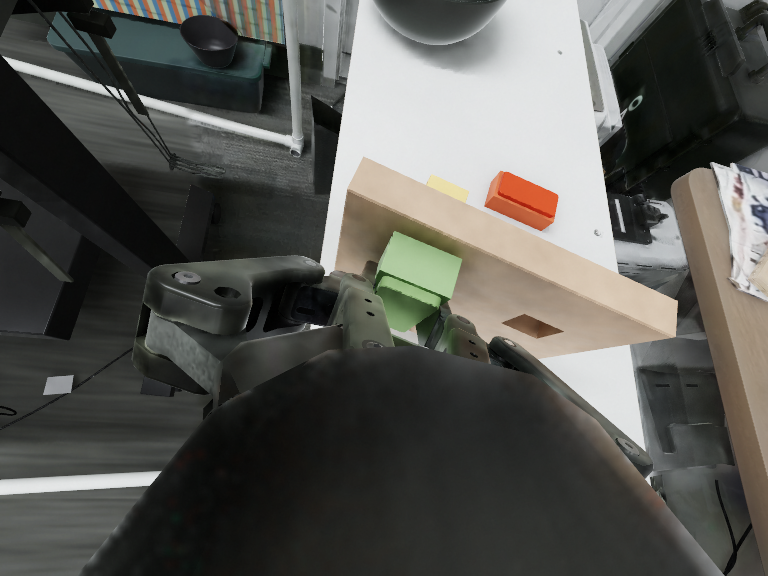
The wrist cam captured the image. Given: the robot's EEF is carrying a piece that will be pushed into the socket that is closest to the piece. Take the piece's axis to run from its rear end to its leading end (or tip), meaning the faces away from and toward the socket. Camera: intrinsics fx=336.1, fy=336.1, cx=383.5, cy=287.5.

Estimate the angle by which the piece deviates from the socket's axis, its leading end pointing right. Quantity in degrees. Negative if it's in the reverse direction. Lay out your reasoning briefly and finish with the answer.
Leading end at (408, 271)
20 mm back along its center line: (396, 306)
If it were straight, that would be at (395, 305)
The difference has a component of 1.3 px right
At about 2.04 px/mm, that's 1.3 / 2.04 = 0.6 mm
Its rear end leans asin(0.6 / 20) = 2° that way, so its leading end points left
So: -2
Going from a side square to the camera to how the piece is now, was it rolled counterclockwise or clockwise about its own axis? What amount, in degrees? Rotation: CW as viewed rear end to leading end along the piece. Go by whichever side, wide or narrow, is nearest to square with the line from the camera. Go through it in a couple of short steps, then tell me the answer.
Across its leading end, its midline runs from (380, 259) to (436, 282)
Square to the camera, that would run from (379, 261) to (438, 281)
So it's rolled about 8° clockwise
So: clockwise, 8 deg
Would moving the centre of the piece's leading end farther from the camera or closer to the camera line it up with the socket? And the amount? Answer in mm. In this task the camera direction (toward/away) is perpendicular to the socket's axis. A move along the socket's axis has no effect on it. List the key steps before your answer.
Leading end at (408, 271), socket at (407, 272)
Gap along the axis ≈ 1.7 mm
Pushed straight in, it lands at (409, 268)
Its miss has a component of 5.0 px closer to the camera
Scale that way ≈ 0.8 px/mm
Offset = 5.0 / 0.8 = 6.2 mm
So: farther, 6.2 mm
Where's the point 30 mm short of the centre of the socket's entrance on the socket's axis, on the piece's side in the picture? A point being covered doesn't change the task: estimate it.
(388, 323)
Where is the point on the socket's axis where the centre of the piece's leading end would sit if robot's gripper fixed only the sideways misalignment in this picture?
(406, 275)
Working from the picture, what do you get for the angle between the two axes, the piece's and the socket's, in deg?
2 deg
